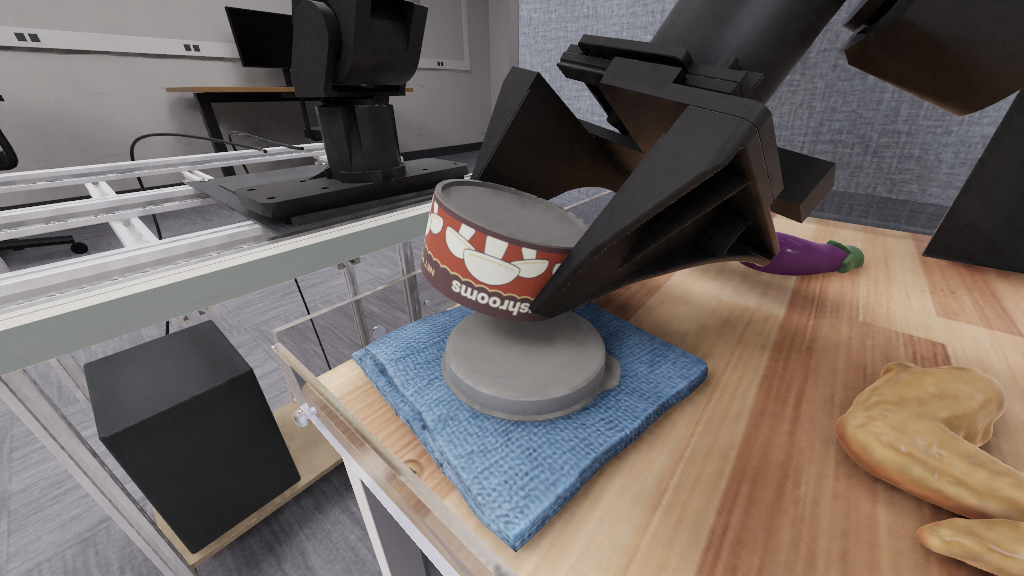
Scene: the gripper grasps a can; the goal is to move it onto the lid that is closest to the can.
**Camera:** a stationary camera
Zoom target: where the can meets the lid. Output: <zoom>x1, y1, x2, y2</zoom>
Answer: <zoom>370, 70, 740, 440</zoom>
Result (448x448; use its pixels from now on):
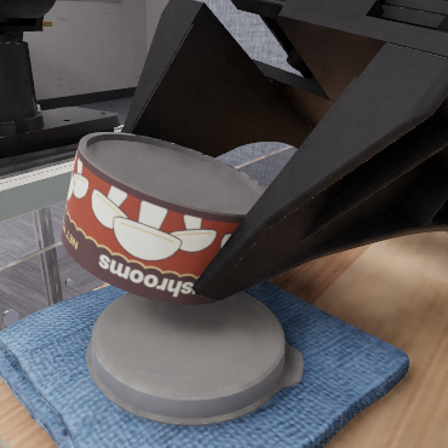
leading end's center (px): [153, 249]
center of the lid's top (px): [187, 327]
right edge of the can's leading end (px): [239, 272]
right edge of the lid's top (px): [284, 326]
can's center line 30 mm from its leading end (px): [179, 169]
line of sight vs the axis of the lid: 53°
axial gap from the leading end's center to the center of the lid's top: 17.0 mm
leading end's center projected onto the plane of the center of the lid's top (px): [154, 289]

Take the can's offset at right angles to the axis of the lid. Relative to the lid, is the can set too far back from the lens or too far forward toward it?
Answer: Too far back from the lens, 23.1 mm.

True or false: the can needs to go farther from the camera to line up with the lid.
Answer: False

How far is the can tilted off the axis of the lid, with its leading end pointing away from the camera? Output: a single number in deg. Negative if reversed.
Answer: 0
